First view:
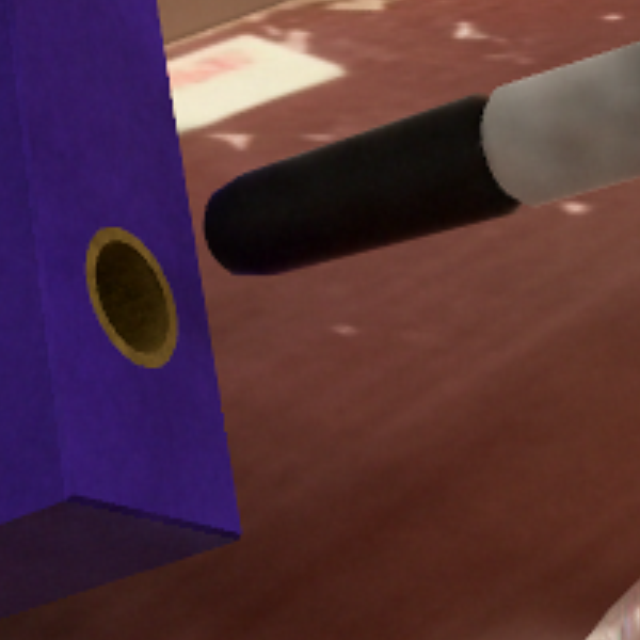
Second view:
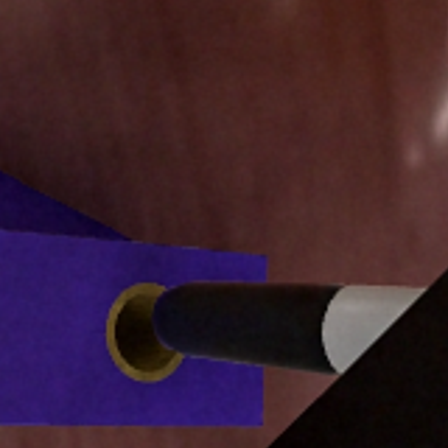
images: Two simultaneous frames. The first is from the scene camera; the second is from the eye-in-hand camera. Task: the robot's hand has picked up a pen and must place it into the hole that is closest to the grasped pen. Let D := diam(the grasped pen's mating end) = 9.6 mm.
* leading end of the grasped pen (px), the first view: x=223, y=234
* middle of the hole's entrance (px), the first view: x=132, y=296
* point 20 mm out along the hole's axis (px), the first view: x=323, y=217
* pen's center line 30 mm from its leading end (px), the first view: x=527, y=143
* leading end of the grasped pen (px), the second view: x=170, y=317
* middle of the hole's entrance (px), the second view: x=148, y=332
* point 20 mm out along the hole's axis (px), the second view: x=242, y=330
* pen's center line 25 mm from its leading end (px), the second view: x=323, y=328
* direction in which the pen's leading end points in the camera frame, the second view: [-0.62, -0.11, 0.78]
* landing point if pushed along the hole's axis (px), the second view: x=130, y=319
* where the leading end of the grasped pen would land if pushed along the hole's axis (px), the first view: x=139, y=270
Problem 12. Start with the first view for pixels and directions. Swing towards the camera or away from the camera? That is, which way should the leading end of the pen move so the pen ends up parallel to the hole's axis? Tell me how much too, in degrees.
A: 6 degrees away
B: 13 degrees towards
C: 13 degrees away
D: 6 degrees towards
D
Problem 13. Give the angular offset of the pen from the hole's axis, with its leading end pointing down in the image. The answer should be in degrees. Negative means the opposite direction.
-5
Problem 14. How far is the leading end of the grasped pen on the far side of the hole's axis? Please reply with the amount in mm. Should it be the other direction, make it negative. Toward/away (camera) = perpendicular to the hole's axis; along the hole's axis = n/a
+3
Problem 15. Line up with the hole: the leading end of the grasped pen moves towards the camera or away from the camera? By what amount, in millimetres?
towards, 3 mm
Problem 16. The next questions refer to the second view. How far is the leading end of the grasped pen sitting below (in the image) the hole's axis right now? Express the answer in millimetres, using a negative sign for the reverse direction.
-2
